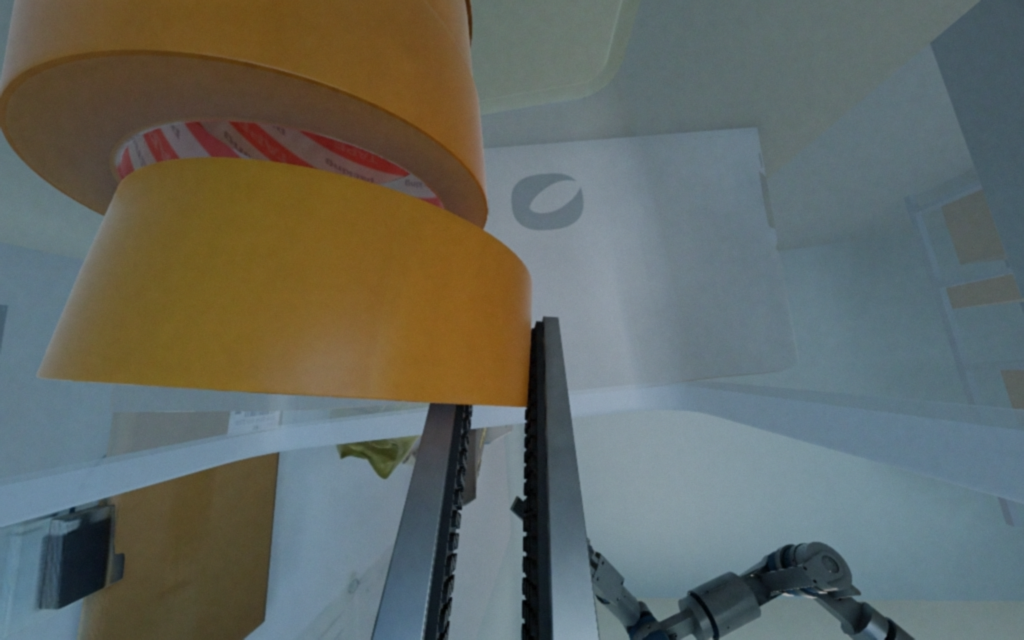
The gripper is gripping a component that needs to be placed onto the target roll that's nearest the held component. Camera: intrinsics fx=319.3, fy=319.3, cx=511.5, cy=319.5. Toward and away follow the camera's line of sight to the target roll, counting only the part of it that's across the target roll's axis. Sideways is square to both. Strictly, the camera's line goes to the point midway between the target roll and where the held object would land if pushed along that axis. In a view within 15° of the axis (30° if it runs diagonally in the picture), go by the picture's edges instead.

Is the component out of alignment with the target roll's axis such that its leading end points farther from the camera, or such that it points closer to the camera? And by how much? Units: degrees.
Farther, 1°

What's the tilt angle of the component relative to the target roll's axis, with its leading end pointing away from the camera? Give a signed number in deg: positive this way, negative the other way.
+1

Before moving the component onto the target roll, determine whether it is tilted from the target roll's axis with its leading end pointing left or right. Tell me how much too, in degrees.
Right, 10°

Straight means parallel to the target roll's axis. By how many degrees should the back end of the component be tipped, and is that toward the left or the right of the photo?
10°, toward the right.
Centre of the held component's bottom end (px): (369, 278)
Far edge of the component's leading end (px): (361, 313)
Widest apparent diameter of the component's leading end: 425 px
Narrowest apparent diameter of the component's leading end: 134 px
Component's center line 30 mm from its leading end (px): (351, 376)
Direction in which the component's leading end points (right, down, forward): [0.06, -0.97, 0.25]
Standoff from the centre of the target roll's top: 17 mm
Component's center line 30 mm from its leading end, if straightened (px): (371, 376)
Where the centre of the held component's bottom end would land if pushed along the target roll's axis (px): (368, 225)
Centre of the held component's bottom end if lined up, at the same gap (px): (317, 275)
